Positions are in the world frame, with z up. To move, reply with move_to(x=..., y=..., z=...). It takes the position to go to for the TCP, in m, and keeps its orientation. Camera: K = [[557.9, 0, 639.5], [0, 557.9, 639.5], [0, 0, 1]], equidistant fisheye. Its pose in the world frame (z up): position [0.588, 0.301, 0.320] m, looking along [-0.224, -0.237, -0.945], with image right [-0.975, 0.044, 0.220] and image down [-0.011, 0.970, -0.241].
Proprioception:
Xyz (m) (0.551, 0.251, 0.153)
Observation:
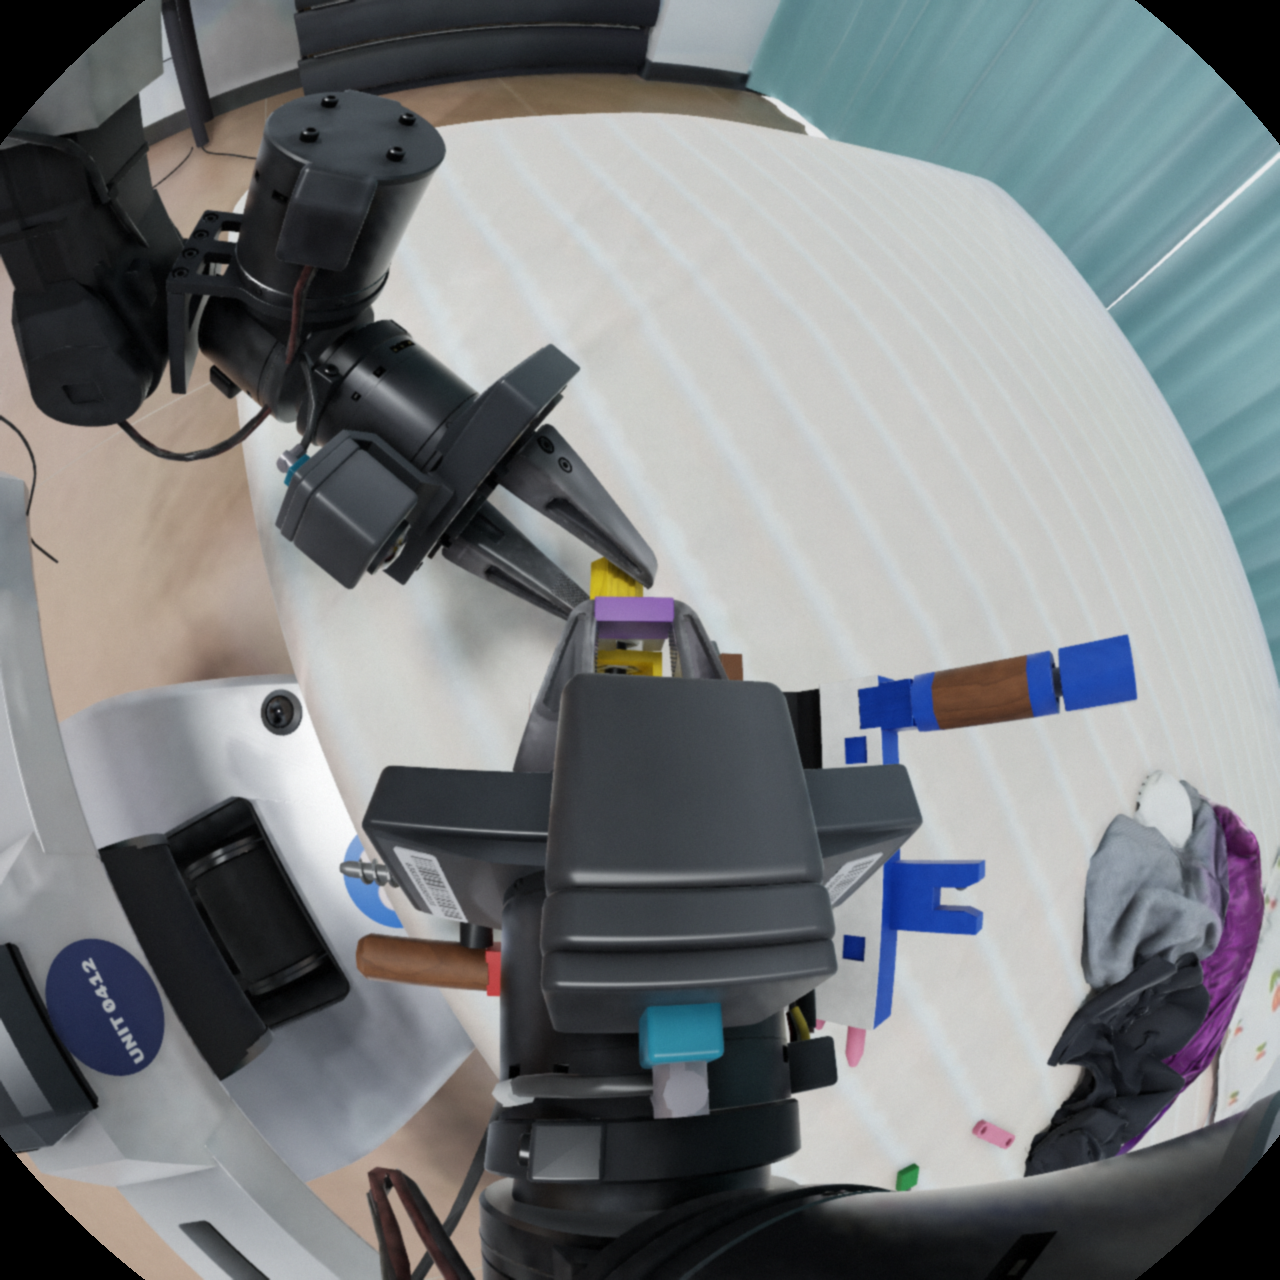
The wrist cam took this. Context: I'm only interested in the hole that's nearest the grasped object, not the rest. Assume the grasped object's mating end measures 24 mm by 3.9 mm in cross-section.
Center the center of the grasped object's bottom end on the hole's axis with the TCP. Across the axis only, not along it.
move_to(x=0.552, y=0.258, z=0.153)

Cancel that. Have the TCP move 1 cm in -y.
move_to(x=0.551, y=0.241, z=0.153)
